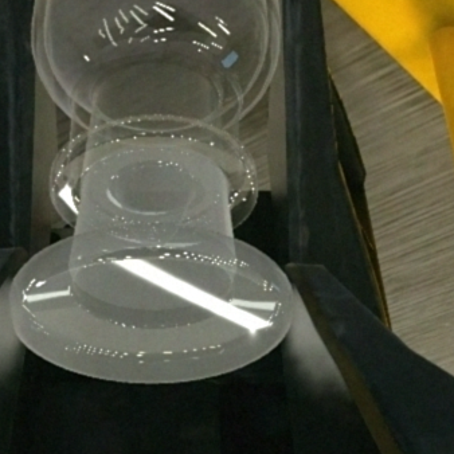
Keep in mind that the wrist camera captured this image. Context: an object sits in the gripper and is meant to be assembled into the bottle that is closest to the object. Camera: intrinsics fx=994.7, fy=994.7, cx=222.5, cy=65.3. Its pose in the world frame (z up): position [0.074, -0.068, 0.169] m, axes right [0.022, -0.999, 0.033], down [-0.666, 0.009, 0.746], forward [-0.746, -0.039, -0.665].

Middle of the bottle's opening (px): (154, 197)
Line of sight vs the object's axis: 55°
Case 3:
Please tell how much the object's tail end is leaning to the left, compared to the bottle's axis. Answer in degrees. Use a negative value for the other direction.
1
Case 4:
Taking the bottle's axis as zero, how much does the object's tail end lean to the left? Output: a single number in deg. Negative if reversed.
1
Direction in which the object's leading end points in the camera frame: [-0.02, -0.74, 0.67]
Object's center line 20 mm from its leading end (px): (152, 308)
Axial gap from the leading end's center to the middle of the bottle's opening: 3.8 mm
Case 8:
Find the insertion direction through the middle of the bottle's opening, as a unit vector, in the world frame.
[0.00, 0.00, -1.00]
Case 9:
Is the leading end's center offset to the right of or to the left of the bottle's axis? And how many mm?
Right, 0.1 mm
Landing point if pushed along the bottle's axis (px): (155, 166)
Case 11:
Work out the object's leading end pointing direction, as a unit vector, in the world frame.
[0.00, -0.01, -1.00]
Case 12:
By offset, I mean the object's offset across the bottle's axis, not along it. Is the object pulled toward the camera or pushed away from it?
pulled
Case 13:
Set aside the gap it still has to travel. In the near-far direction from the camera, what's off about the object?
It's too near the camera.
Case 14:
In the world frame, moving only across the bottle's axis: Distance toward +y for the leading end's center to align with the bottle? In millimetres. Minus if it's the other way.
0.5
